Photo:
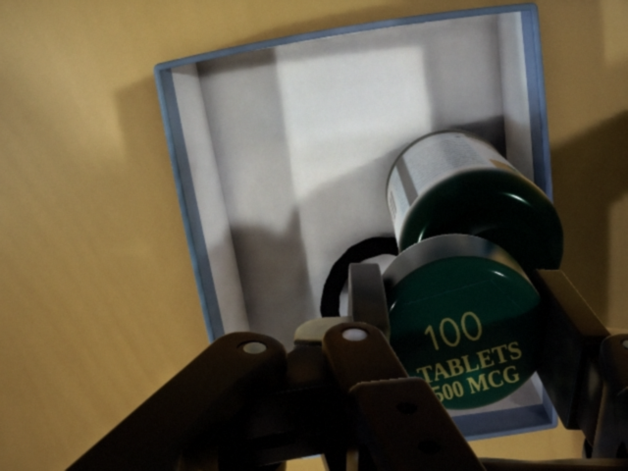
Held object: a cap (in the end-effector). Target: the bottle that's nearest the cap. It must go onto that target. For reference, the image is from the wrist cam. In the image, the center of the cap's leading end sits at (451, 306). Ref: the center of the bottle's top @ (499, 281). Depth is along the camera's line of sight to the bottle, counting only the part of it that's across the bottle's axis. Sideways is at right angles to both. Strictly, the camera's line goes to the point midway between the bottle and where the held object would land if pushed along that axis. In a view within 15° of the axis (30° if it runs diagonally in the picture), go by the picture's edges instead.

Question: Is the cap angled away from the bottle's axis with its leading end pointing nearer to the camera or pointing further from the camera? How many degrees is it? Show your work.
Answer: Leading end at (451, 306)
10 mm back along its center line: (456, 324)
If it were straight, that would be at (457, 323)
The difference has a component of 0.8 px further from the camera
At about 3.79 px/mm, that's 0.8 / 3.79 = 0.2 mm
Its rear end leans asin(0.2 / 10) = 1° that way, so its leading end points nearer to the camera
Answer: Nearer, 1°

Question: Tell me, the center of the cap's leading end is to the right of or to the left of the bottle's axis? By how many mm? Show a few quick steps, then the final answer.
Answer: Leading end at (451, 306), bottle at (499, 281)
Gap along the axis ≈ 16.4 mm
Pushed straight on, it lands at (442, 281)
Its miss has a component of 52.2 px to the left
Scale that way ≈ 3.68 px/mm
Offset = 52.2 / 3.68 = 14.2 mm
Answer: Left, 14.2 mm

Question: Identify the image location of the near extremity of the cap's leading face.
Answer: (419, 240)

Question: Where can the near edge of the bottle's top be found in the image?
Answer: (477, 232)

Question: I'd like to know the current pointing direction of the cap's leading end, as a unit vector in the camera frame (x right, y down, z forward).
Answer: [0.05, -0.34, 0.94]

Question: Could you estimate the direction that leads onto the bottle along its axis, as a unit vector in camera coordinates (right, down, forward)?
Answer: [0.04, -0.31, 0.95]

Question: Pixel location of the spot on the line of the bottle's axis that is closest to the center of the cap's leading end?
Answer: (513, 305)
